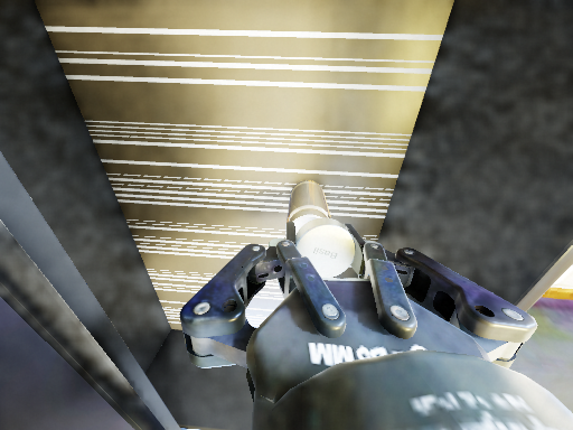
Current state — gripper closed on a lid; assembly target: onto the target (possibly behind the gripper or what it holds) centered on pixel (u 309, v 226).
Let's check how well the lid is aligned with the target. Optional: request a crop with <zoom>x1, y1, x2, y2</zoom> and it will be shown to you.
<zoom>240, 160, 370, 290</zoom>
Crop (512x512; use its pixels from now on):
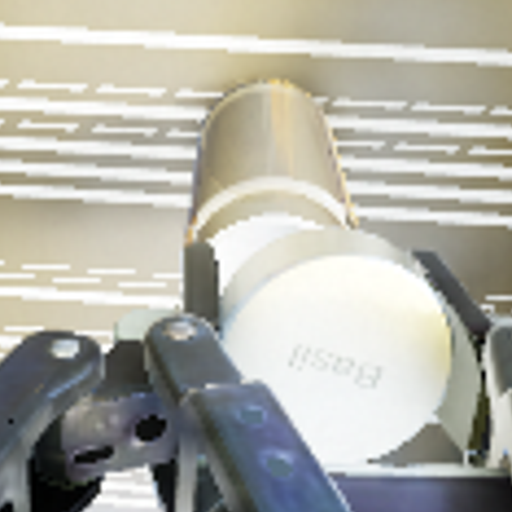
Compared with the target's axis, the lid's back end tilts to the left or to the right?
right
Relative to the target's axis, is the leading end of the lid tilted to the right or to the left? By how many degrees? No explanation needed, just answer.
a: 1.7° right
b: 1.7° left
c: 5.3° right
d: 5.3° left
d
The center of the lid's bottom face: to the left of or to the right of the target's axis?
right
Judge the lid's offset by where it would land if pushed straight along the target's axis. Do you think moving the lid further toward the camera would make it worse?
Yes
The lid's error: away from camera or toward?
Toward the camera.
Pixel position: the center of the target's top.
[272, 263]
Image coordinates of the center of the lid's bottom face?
[322, 331]
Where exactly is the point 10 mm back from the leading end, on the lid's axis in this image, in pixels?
[331, 356]
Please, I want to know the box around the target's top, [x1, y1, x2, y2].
[184, 184, 360, 333]
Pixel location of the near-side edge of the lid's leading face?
[310, 227]
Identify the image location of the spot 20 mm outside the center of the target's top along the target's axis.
[275, 311]
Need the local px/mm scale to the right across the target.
4.1
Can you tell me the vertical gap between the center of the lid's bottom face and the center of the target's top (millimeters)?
34.8
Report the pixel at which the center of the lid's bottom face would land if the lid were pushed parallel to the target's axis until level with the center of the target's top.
[308, 242]
